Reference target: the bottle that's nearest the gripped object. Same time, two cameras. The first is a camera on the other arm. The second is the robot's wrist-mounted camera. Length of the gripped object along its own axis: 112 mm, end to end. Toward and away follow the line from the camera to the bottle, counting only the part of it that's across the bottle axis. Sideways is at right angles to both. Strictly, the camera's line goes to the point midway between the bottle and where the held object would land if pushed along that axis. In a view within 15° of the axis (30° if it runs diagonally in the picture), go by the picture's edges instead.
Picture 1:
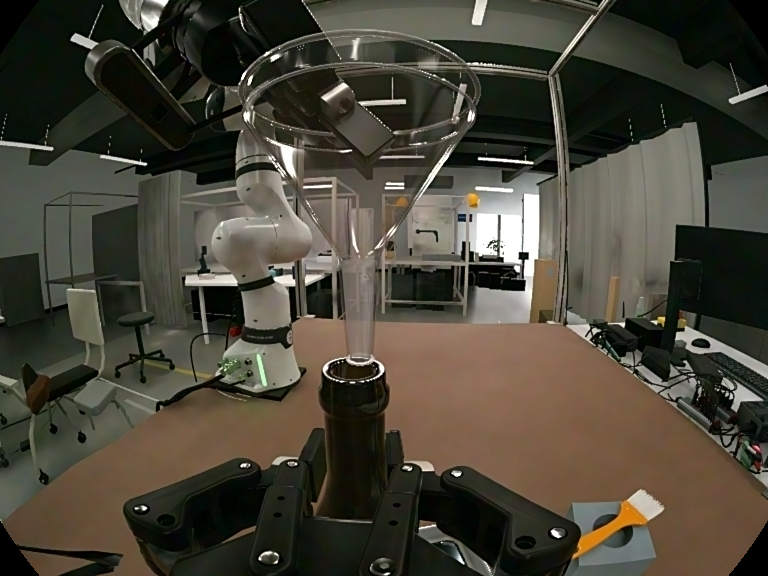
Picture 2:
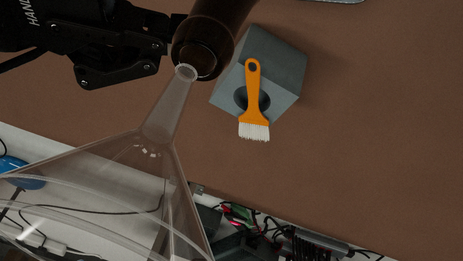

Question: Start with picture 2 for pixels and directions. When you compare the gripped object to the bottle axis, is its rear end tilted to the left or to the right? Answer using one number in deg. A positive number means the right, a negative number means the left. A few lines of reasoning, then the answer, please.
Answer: Leading end at (186, 71)
50 mm back along its center line: (150, 145)
If it were straight, that would be at (151, 146)
The difference has a component of 1.0 px to the left
At about 2.29 px/mm, that's 1.0 / 2.29 = 0.4 mm
Its rear end leans asin(0.4 / 50) = 0° that way
Answer: 0
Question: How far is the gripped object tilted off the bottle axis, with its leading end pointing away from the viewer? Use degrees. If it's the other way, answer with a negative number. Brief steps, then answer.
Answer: If it were straight, the gripped object would be seen about 47° from end-on
It's seen about 47° from end-on
Its rear end leans 47 - 47 = 0°
Answer: 0
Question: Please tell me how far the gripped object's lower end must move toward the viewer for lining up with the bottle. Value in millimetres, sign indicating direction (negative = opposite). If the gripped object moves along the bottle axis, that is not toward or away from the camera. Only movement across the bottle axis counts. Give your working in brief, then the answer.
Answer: Picture 2: leading end at (186, 71), bottle at (196, 61)
Picture 1: leading end at (360, 360), bottle at (353, 368)
Let g be the gap along the axis, d the offset away from picture 2's camera, and s the offset to the right in picture 2
s ≈ -2.2 mm
In picture 2 it looks 7.0 mm out along the axis: 0.71 g + 0.71 d = 7.0
In picture 1 it looks 3.5 mm out along the axis: 0.91 g - 0.16 d + 0.38 s = 3.5
Solving: g = 5.5 mm, d = 4.3 mm
Answer: 4.3
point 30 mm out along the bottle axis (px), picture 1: (351, 303)
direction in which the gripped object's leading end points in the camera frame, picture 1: [0.00, 0.99, 0.17]
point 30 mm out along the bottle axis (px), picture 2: (177, 102)
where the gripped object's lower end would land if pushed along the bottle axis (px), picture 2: (190, 64)
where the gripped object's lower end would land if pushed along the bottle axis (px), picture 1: (360, 372)
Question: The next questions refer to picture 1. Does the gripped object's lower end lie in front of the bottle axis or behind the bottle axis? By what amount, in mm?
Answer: in front, 3.7 mm
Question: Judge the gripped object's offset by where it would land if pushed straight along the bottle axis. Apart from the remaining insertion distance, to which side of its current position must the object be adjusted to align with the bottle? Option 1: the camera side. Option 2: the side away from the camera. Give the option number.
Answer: 2
